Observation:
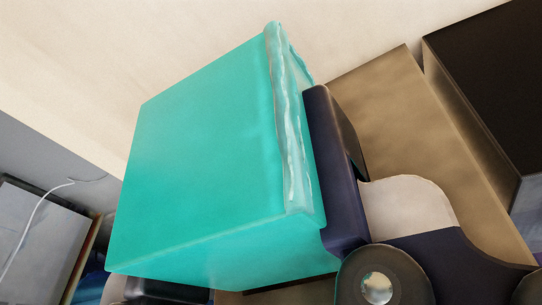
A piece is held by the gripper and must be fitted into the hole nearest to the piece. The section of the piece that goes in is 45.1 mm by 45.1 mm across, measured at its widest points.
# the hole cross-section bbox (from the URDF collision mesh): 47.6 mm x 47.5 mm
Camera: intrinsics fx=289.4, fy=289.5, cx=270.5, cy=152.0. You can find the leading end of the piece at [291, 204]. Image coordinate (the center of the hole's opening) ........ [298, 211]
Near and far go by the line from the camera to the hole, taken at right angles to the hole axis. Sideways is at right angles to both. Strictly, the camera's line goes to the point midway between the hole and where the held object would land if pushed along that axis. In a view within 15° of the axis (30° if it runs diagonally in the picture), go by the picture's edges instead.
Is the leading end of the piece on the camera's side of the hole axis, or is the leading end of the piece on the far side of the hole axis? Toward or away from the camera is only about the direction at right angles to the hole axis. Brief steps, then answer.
Leading end at [291, 204], hole at [298, 211]
Gap along the axis ≈ 8.9 mm
Pushed straight in, it lands at [304, 214]
Its miss has a component of 6.8 px towards the camera
Scale that way ≈ 2.36 px/mm
Offset = 6.8 / 2.36 = 2.9 mm
Final answer: camera's side
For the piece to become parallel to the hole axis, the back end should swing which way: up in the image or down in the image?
up
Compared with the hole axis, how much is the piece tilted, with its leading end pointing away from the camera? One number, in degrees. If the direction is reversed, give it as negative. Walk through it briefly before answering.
Leading end at [291, 204]
30 mm back along its center line: [235, 165]
If it were straight, that would be at [231, 157]
The difference has a component of 8.1 px towards the camera
At about 2.38 px/mm, that's 8.1 / 2.38 = 3.4 mm
Its back end leans asin(3.4 / 30) = 7° that way, so its leading end points away from the camera
Final answer: 7
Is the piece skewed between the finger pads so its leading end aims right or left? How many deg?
left, 1°
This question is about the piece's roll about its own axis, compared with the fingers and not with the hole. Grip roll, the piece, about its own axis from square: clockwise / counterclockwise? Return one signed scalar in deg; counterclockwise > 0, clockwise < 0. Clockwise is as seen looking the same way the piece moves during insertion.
1
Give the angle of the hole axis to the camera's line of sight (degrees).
38°
